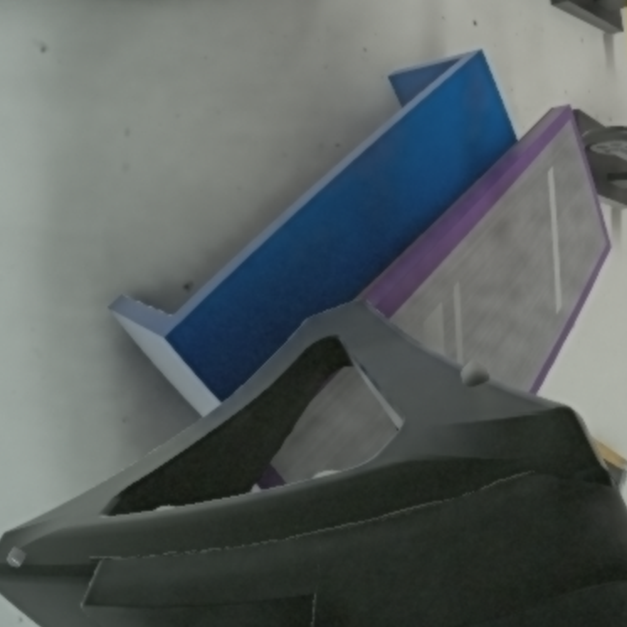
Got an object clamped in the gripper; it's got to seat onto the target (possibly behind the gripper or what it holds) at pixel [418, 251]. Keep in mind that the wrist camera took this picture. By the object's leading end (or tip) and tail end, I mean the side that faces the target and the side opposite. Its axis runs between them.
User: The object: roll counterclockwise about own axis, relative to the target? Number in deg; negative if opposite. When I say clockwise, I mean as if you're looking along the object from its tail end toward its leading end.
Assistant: -7

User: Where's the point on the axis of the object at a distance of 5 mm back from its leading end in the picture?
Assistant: (498, 309)

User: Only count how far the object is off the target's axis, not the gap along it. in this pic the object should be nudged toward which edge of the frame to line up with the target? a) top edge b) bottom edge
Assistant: a

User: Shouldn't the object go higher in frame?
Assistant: Yes

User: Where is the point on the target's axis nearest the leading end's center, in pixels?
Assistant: (458, 252)

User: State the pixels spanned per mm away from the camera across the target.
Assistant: 2.1

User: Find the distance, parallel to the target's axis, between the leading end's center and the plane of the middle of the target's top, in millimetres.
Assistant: 15.4 mm

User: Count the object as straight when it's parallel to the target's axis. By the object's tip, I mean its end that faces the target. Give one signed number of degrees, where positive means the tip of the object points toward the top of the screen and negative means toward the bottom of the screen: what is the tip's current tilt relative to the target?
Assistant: -4

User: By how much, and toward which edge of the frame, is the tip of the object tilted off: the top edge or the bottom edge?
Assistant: 4° toward the bottom edge

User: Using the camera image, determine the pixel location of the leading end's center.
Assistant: (484, 308)

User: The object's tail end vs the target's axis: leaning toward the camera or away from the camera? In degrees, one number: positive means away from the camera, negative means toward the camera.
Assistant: 0

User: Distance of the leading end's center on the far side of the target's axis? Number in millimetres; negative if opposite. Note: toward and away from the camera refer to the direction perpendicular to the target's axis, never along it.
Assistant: 15.5

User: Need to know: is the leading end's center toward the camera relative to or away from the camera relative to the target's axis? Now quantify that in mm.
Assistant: Away, 15.5 mm

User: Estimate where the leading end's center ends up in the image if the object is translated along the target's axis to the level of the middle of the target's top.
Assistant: (445, 304)

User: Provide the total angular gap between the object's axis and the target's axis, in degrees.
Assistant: 4 deg
